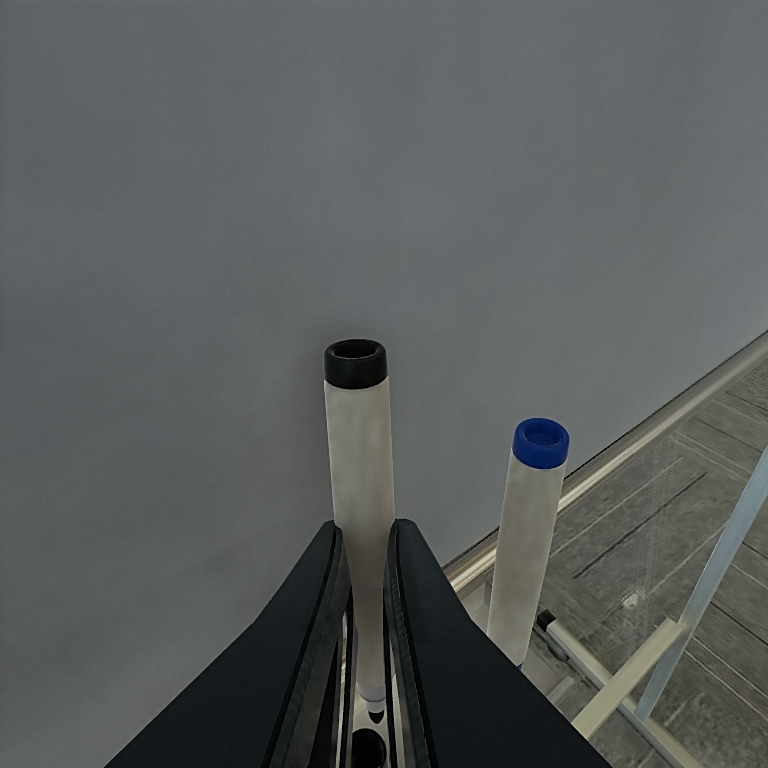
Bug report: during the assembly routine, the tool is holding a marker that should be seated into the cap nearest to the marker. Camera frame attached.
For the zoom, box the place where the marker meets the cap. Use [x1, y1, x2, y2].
[280, 588, 460, 768]
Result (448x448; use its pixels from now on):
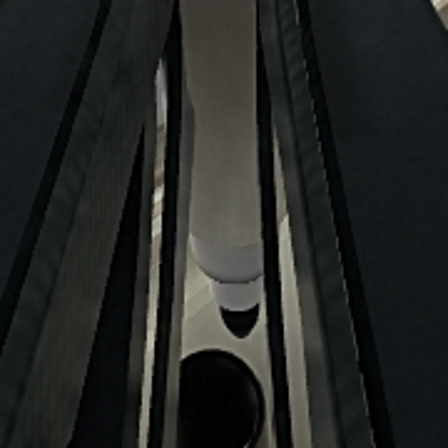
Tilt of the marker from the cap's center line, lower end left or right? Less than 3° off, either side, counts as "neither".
neither
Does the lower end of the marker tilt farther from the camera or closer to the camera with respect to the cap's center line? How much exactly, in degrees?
10° closer
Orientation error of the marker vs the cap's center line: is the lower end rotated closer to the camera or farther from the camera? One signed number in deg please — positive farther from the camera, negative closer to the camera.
-10
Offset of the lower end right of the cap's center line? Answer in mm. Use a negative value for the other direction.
+3.8
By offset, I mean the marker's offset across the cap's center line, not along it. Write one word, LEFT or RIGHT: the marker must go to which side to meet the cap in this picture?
LEFT
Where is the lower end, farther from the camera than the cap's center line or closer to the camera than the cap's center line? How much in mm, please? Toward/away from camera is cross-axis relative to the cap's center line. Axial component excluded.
4.8 mm farther
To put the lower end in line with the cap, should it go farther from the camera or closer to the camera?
closer
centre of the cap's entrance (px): (209, 408)
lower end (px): (241, 331)
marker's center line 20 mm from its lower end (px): (233, 193)
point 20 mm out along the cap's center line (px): (197, 315)
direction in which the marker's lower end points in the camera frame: [0.03, 0.90, 0.44]
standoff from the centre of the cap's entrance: 3.3 mm
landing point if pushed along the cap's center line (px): (242, 346)
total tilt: 10°
